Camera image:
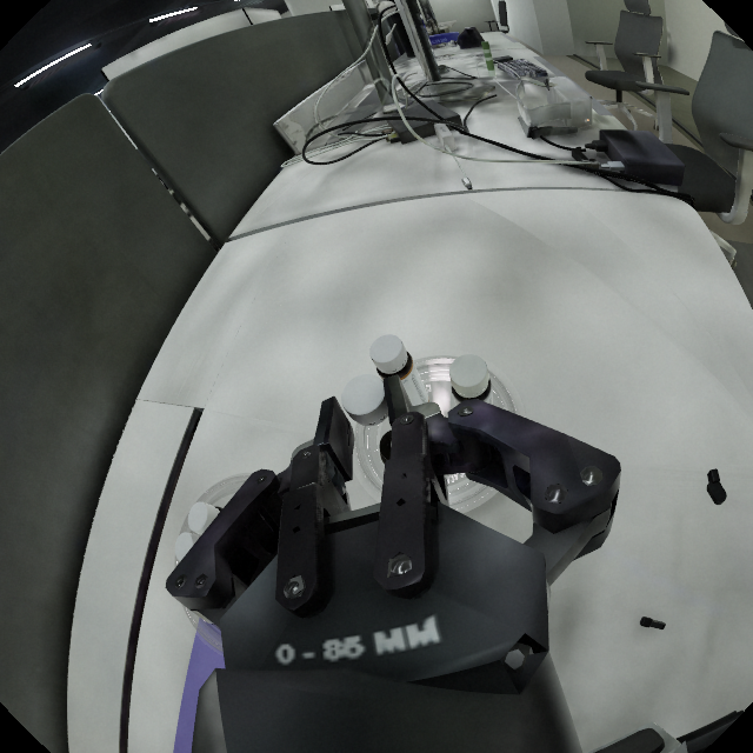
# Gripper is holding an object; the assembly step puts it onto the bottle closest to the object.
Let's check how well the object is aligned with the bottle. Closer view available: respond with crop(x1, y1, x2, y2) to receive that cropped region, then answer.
crop(330, 370, 450, 490)
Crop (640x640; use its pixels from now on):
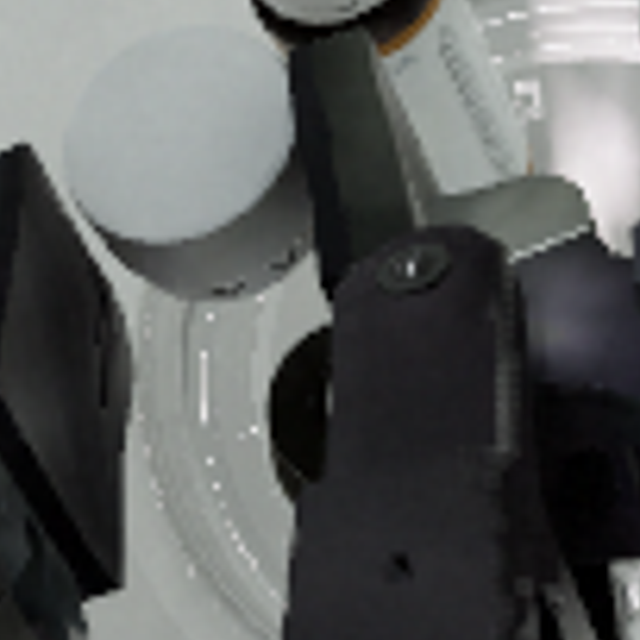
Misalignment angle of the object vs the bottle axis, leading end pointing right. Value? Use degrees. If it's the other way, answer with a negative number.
-2
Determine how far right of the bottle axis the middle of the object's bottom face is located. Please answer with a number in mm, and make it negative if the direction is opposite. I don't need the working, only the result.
-3
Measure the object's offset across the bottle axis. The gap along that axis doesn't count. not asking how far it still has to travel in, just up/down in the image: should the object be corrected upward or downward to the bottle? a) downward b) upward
a
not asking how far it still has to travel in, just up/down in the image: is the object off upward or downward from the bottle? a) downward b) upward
b
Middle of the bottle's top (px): (351, 399)
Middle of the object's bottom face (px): (225, 199)
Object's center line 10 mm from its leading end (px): (190, 148)
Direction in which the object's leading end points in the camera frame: [0.29, 0.51, 0.81]
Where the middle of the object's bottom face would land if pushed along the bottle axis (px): (319, 318)
